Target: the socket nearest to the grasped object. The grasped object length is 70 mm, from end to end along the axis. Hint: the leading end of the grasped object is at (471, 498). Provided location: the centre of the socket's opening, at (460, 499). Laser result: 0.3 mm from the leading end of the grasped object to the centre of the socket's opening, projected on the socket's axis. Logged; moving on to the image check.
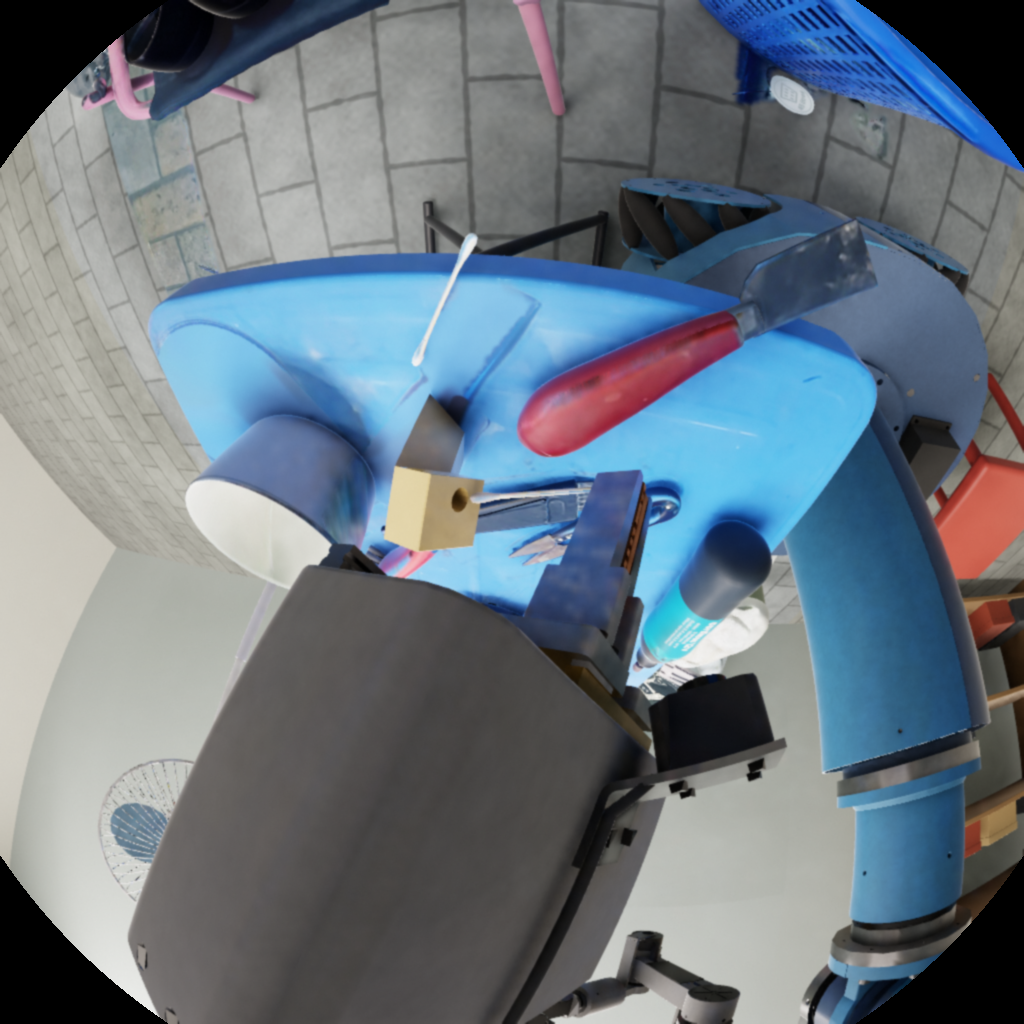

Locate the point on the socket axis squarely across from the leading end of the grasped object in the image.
(460, 500)

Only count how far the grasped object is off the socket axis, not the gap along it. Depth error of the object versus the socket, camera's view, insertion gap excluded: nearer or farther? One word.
farther

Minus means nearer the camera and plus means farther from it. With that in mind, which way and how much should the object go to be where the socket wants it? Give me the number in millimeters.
-7 mm

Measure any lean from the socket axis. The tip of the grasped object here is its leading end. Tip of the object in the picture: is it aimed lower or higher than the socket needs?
lower

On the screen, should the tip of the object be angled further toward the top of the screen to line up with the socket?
Yes

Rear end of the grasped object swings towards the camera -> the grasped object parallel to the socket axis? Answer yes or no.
No

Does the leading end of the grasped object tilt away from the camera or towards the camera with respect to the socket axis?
Away

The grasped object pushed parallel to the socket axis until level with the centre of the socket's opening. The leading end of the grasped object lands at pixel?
(470, 498)

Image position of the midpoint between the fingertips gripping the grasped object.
(625, 489)
